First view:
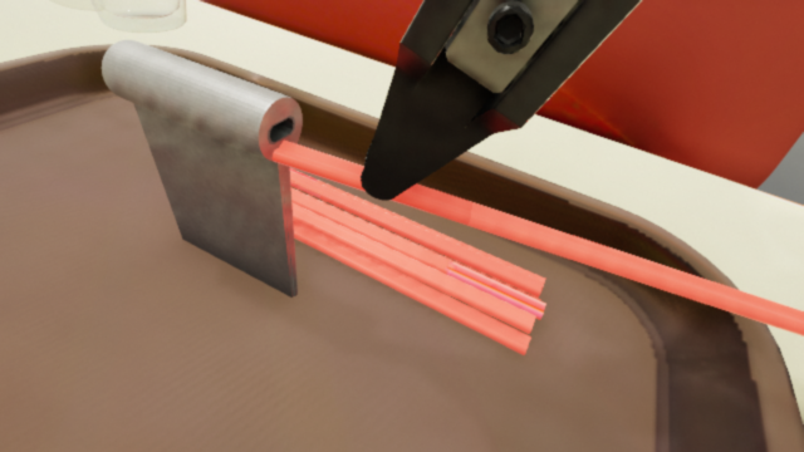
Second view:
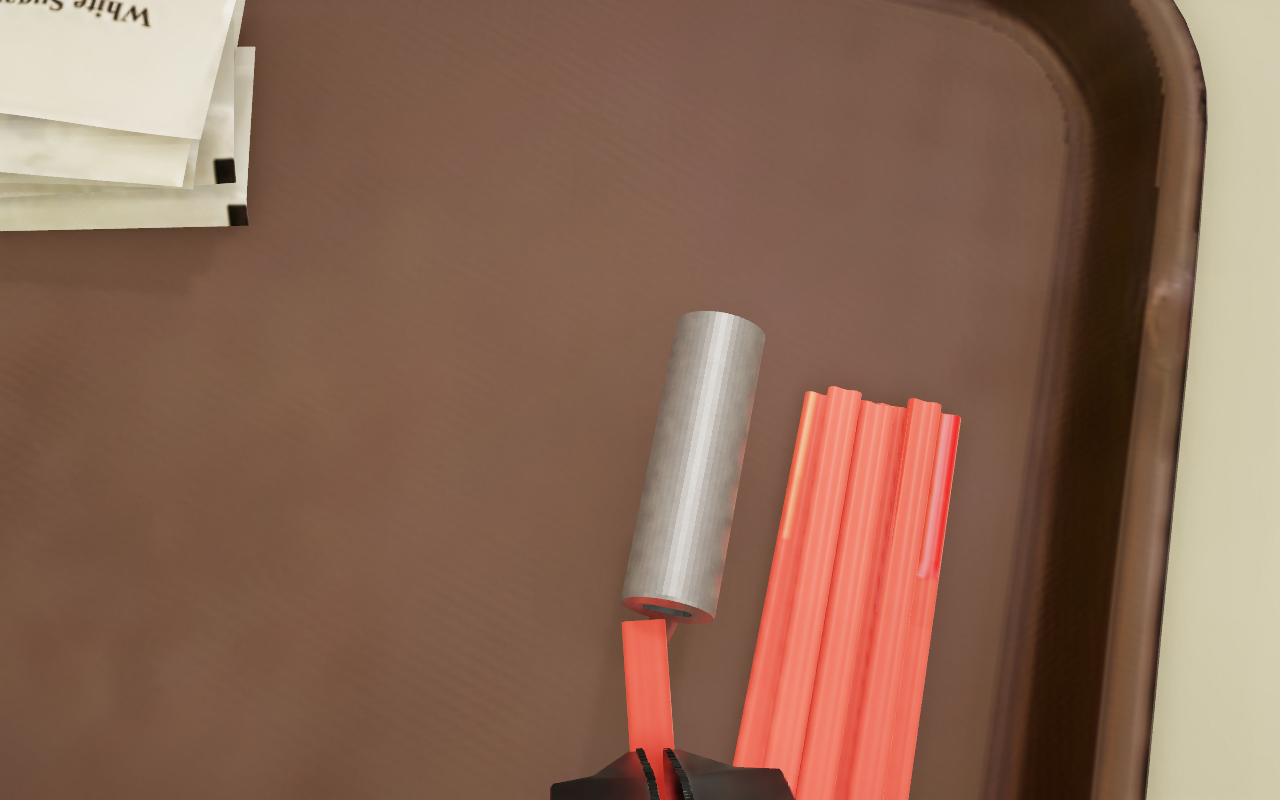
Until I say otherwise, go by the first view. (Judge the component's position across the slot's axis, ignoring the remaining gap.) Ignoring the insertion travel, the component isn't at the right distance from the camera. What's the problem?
It's too close to the camera.

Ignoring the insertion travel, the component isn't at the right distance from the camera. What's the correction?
Move it farther from the camera.

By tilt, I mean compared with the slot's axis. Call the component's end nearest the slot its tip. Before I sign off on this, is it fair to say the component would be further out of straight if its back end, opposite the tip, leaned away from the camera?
Yes

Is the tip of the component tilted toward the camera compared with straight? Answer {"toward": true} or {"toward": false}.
{"toward": true}

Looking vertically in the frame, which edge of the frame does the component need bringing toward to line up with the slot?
The top edge

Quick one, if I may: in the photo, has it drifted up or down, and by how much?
Down, 4 mm

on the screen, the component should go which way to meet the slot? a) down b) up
b
